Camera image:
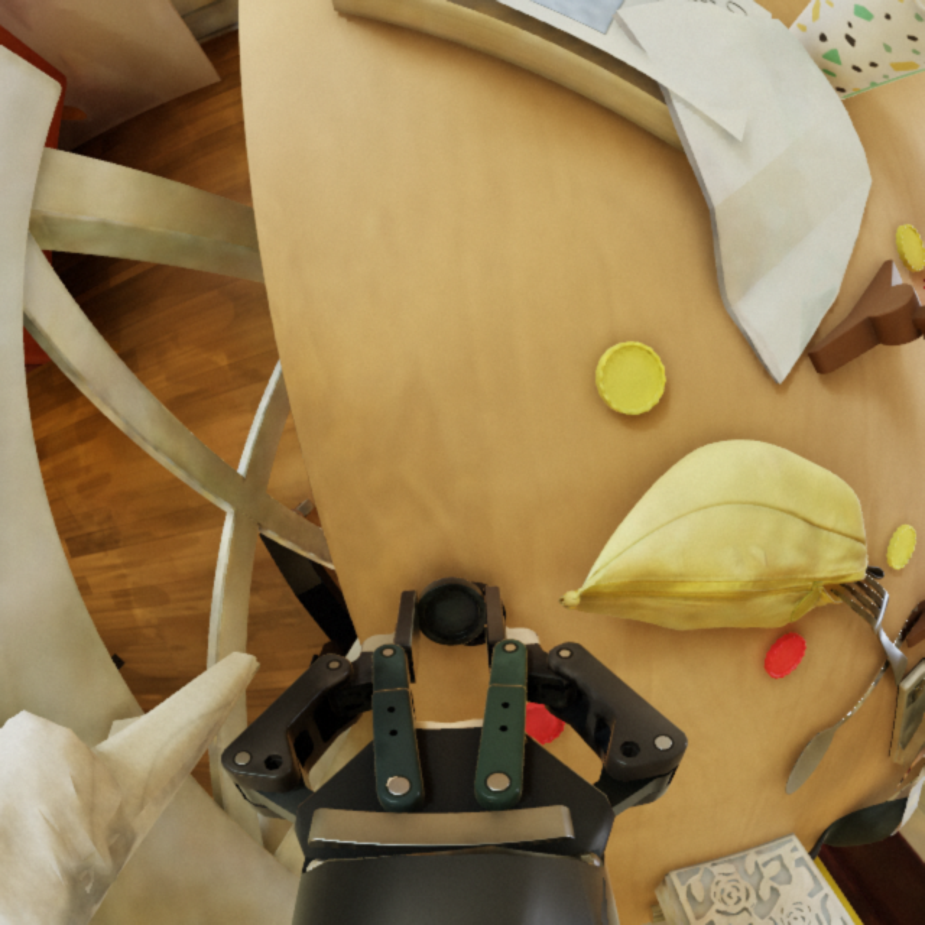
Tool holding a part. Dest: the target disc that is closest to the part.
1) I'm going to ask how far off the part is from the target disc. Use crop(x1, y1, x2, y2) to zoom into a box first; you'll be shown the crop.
crop(370, 520, 580, 730)
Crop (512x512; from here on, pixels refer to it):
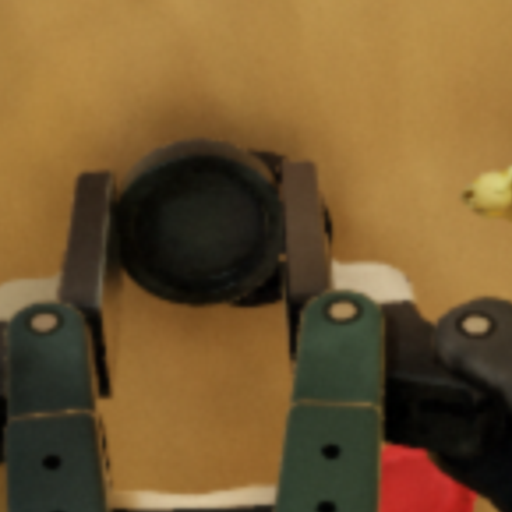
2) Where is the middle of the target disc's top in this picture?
[249, 239]
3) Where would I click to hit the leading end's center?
[199, 214]
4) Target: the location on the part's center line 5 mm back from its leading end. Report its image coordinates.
[199, 227]
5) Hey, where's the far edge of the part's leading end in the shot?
[204, 286]
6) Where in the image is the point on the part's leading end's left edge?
[113, 220]
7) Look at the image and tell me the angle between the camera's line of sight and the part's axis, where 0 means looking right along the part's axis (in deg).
29 degrees
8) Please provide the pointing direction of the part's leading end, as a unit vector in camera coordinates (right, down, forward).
[-0.05, -0.19, 0.98]
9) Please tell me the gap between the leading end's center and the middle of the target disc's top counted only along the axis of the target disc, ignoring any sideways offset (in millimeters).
3.1 mm
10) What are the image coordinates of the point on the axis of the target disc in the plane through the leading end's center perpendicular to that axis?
[250, 248]
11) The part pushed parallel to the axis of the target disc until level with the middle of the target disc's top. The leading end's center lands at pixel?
[198, 206]
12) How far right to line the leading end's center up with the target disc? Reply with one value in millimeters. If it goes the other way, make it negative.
9.0
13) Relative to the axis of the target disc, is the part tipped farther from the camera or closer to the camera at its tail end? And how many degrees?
0 degrees
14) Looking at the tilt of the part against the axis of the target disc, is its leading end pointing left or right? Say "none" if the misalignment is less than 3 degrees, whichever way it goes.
none
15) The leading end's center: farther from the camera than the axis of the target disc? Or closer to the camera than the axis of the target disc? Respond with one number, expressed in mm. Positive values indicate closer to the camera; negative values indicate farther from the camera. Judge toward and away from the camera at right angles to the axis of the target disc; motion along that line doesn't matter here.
8.0
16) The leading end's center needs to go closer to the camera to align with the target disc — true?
no
